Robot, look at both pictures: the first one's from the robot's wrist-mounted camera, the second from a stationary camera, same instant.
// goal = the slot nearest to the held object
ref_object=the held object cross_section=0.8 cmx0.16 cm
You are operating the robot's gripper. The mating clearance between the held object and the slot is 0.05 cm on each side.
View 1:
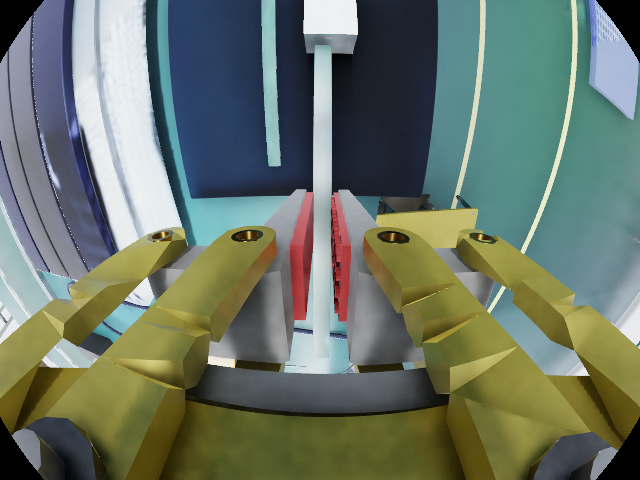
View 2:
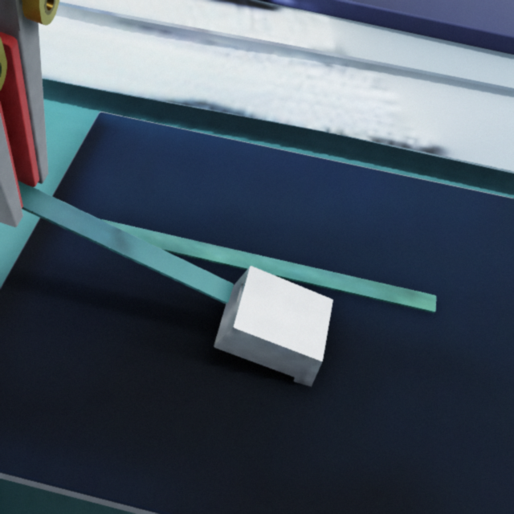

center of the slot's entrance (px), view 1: (323, 37)
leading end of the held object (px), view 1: (322, 45)
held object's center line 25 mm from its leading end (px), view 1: (322, 88)
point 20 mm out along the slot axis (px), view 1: (323, 73)
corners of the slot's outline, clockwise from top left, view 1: (313, 36), (333, 36), (333, 39), (314, 39)
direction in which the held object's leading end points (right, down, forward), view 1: [0.01, -0.99, -0.14]
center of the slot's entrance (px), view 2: (240, 292)
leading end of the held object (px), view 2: (230, 294)
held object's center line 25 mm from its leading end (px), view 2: (167, 264)
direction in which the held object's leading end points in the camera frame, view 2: [0.85, 0.43, 0.30]
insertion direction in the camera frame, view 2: [0.90, 0.38, 0.21]
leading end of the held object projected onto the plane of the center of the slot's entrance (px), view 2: (235, 296)
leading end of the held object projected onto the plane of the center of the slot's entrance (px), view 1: (322, 42)
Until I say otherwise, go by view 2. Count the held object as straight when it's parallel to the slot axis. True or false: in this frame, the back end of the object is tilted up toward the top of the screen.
True
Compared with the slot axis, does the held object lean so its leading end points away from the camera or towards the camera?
away
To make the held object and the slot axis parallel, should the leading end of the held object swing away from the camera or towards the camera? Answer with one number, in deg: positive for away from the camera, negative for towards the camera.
-6.2
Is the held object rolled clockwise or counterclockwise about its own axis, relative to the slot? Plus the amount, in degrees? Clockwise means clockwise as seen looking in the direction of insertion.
1.6° clockwise
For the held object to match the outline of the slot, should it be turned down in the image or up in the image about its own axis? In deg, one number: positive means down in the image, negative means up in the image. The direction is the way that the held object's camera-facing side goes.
-1.6
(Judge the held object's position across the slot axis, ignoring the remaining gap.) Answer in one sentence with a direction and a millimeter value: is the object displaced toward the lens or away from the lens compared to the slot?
It is displaced 4.4 mm away from the lens.
